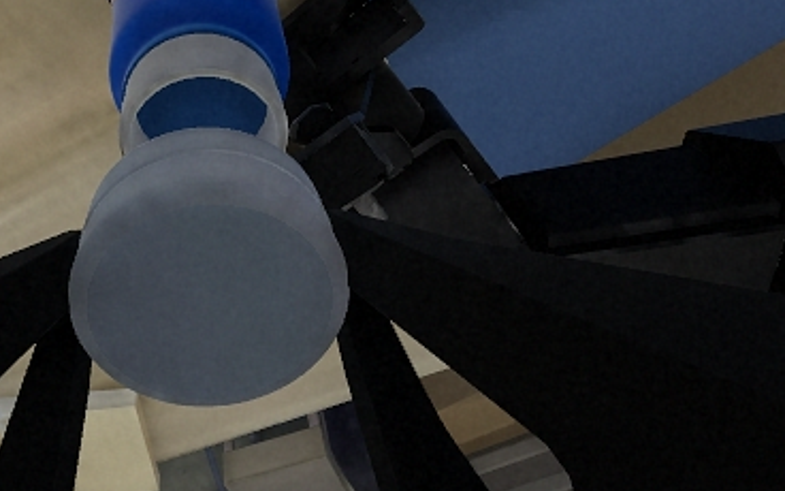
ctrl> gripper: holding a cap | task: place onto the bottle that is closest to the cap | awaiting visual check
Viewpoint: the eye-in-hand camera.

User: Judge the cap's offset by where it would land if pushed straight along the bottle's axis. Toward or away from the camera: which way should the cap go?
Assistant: Toward the camera
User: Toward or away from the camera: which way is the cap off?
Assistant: Away from the camera
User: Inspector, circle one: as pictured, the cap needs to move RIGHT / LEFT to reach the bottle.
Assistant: Right
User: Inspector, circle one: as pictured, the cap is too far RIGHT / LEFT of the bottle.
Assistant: Left
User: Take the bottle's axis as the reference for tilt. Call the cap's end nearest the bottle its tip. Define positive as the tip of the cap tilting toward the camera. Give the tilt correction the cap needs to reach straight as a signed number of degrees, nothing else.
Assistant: 11
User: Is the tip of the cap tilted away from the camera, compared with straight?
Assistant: Yes
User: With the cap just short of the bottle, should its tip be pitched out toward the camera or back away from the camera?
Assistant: Out toward the camera
